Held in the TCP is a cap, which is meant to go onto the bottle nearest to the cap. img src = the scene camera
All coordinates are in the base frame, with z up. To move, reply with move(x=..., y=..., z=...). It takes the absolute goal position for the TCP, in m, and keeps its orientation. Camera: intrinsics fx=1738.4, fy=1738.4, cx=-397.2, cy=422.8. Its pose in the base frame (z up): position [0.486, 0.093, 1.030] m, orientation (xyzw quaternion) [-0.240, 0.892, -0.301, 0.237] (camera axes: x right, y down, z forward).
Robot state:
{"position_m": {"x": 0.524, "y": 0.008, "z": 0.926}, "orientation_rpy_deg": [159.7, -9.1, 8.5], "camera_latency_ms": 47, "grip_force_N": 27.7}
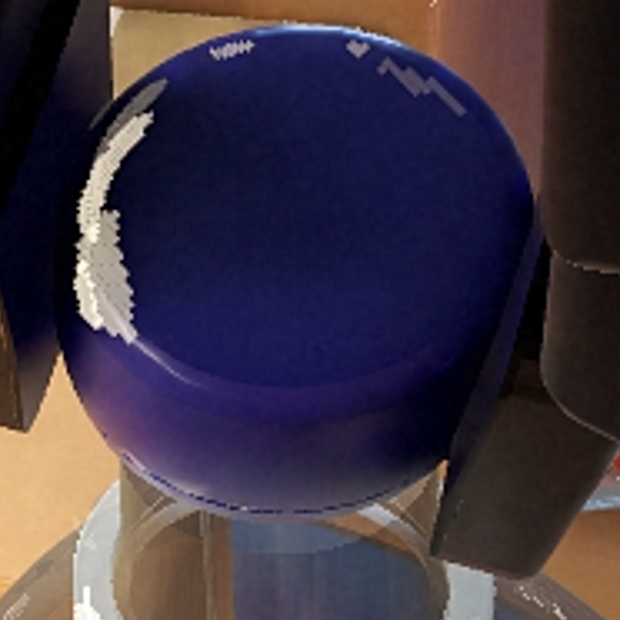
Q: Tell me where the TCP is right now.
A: {"x": 0.524, "y": 0.008, "z": 0.926}
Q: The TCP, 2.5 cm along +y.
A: move(x=0.524, y=0.033, z=0.926)
